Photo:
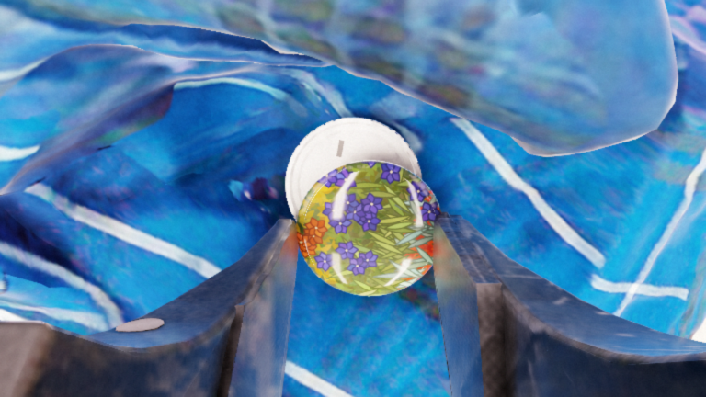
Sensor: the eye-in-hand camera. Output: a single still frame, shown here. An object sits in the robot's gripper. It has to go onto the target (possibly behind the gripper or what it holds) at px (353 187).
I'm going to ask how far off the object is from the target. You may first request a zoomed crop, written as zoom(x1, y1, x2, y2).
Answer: zoom(200, 40, 530, 370)
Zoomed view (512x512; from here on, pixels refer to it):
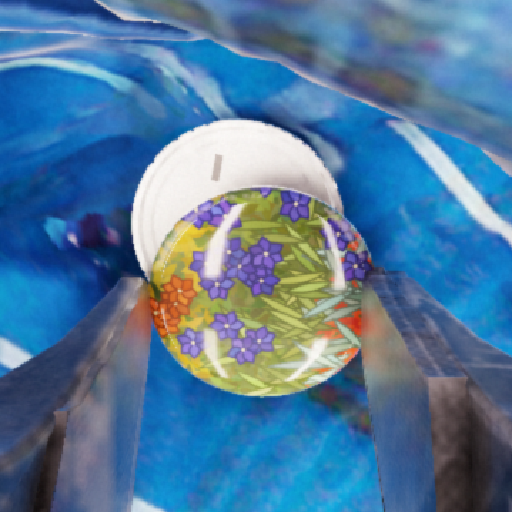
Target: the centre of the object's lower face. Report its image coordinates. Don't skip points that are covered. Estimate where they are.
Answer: (262, 293)
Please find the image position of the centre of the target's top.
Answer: (237, 227)
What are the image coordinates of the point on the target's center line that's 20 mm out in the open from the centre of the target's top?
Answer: (230, 249)
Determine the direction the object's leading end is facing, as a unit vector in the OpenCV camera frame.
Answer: [0.03, -0.36, 0.93]
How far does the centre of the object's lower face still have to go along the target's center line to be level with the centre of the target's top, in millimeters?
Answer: Can't tell exactly from nearly end-on: about 2 to 19 mm. A look from the side would help.
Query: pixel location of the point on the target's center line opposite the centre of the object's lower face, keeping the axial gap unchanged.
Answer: (235, 232)
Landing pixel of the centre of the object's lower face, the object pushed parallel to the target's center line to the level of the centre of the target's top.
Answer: (263, 287)
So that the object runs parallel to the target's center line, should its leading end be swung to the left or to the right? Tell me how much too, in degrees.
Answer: 1° right
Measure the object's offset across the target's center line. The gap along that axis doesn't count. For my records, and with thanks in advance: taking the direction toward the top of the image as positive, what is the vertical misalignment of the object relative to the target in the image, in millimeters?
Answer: -11.9 mm
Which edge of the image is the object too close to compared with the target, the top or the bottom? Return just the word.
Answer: bottom
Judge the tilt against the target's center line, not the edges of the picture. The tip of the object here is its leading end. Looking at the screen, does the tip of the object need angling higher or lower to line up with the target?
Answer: Lower
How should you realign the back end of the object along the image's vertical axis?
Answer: Tilt it up
